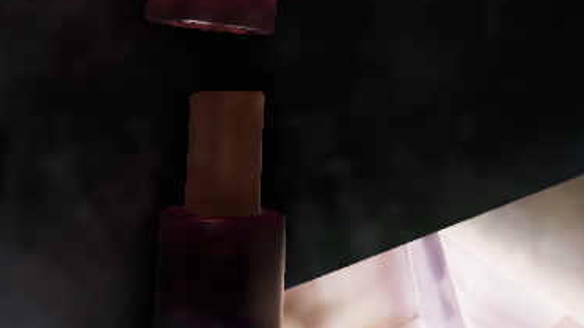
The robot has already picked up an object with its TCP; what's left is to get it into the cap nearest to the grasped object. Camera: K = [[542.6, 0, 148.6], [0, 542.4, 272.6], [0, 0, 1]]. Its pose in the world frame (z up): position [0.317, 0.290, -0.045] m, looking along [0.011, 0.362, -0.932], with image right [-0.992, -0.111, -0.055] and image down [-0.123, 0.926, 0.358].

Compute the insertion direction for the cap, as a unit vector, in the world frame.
[0.00, -1.00, 0.00]
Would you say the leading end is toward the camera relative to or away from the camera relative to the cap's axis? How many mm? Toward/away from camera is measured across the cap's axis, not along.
Can't tell exactly from this view: probably between 0 mm and 13 mm away. I'd look again from closer, or from another side.
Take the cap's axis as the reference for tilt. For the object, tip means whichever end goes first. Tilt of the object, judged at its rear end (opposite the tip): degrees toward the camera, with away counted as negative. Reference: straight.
4.7°
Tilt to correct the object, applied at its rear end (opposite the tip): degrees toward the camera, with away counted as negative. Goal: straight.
-4.7°
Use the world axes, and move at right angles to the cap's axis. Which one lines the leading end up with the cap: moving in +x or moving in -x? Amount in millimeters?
4 mm +x
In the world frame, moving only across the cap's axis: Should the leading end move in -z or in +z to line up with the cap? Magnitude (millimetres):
Unclear from this view: probably between 8 mm -z and 5 mm +z. A closer look or another angle would help.
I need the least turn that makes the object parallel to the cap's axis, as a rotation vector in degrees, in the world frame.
[-5, 0, -7]
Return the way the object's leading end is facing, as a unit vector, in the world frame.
[0.11, -0.99, -0.09]
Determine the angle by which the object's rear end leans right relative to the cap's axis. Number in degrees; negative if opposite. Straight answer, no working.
6.9
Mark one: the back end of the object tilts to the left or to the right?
right
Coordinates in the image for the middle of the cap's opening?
x=208, y=27
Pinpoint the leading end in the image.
x=226, y=92
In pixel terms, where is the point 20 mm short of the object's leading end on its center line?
x=222, y=216
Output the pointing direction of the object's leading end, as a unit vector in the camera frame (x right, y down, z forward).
[0.00, -0.96, -0.27]
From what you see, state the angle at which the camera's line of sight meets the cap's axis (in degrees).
86.3
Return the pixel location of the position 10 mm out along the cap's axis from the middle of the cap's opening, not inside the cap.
x=198, y=97
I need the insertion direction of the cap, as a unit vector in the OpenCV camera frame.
[0.11, -0.93, -0.36]
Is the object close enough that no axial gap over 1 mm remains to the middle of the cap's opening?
no
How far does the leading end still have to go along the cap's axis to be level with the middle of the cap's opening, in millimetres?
9 mm
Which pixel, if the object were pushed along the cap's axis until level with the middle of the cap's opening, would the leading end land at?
x=236, y=31
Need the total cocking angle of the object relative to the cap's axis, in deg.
8.3
